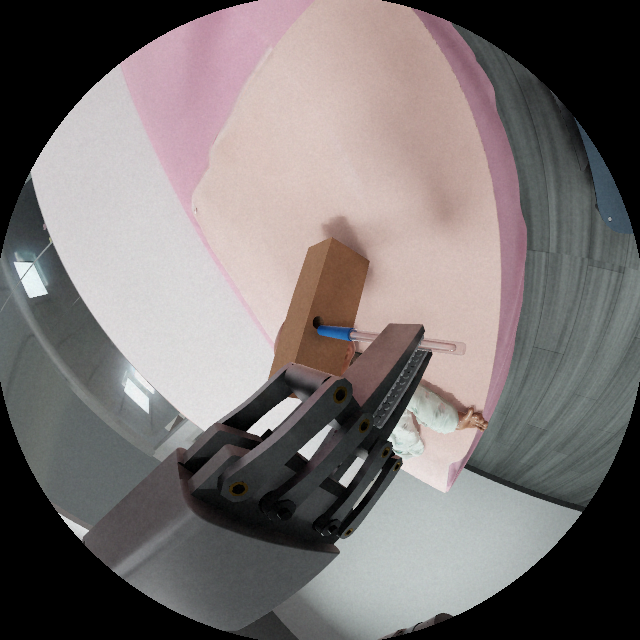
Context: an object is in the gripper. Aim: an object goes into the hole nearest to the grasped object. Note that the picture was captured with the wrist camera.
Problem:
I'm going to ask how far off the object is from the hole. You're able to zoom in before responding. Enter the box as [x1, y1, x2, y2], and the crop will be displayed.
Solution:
[270, 280, 370, 380]
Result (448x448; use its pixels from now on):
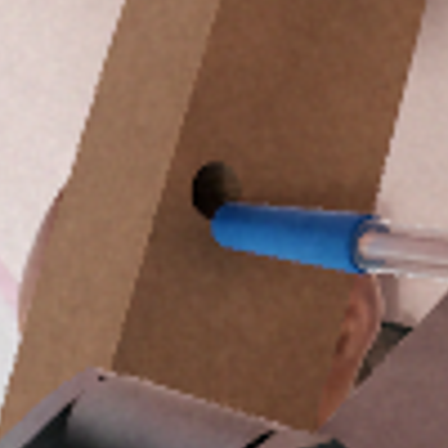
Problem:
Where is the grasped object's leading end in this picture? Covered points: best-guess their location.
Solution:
[228, 224]
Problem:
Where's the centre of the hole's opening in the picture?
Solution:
[216, 191]
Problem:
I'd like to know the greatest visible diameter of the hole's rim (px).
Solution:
59 px
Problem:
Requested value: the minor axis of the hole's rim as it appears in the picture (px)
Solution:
50 px
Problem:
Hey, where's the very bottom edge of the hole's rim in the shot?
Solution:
[212, 220]
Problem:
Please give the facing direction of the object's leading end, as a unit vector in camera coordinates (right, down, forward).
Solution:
[-0.56, -0.04, 0.83]
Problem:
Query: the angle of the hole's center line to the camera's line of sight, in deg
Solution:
32.0 degrees
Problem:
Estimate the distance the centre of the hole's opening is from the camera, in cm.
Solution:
19.7 cm
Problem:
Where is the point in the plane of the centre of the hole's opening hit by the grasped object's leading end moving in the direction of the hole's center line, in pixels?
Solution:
[222, 223]
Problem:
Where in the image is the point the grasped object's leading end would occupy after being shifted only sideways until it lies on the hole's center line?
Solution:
[221, 191]
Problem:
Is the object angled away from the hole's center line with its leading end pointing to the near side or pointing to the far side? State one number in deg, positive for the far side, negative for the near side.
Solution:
-1.8
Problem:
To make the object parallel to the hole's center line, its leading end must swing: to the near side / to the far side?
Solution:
Far side
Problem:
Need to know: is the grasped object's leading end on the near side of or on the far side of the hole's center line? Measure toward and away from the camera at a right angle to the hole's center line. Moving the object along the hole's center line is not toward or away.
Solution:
Far side
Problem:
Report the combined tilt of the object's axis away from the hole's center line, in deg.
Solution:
1.8 degrees
